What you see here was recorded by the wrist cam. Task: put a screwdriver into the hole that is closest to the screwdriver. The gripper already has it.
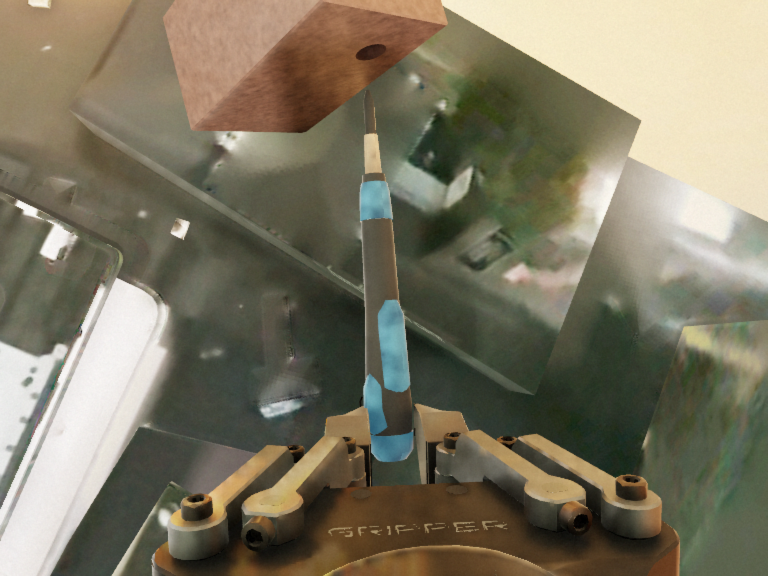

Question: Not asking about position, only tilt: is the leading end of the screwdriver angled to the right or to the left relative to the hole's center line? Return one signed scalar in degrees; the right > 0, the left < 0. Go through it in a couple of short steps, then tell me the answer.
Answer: Leading end at (367, 90)
50 mm back along its center line: (377, 232)
If it were straight, that would be at (405, 226)
The difference has a component of 29.1 px to the left
At about 2.89 px/mm, that's 29.1 / 2.89 = 10.1 mm
Its back end leans asin(10.1 / 50) = 12° that way, so its leading end points to the right
So: 12
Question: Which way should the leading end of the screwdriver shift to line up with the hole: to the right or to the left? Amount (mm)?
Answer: 4.7 mm right
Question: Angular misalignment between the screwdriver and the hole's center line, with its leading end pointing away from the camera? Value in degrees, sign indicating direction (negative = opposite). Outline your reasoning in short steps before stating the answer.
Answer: If it were straight, the screwdriver would be seen about 69° from end-on
It's seen about 71° from end-on
Its back end leans 71 - 69 = 2° further from the camera, so its leading end points nearer to the camera
So: -2
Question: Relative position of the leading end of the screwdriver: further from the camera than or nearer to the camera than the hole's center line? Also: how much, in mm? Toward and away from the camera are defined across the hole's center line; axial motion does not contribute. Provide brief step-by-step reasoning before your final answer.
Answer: Leading end at (367, 90), hole at (371, 52)
Gap along the axis ≈ 16.2 mm
Pushed straight in, it lands at (355, 47)
Its miss has a component of 9.0 px nearer to the camera
Scale that way ≈ 1.23 px/mm
Offset = 9.0 / 1.23 = 7.3 mm
So: 7.3 mm nearer
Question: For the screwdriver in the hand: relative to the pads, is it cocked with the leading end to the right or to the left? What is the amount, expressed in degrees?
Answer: 2° left
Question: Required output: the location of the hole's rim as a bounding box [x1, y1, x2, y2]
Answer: [355, 43, 386, 60]
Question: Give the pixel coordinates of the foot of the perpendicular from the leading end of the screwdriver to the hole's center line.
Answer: (382, 94)
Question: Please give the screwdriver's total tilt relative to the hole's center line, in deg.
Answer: 12
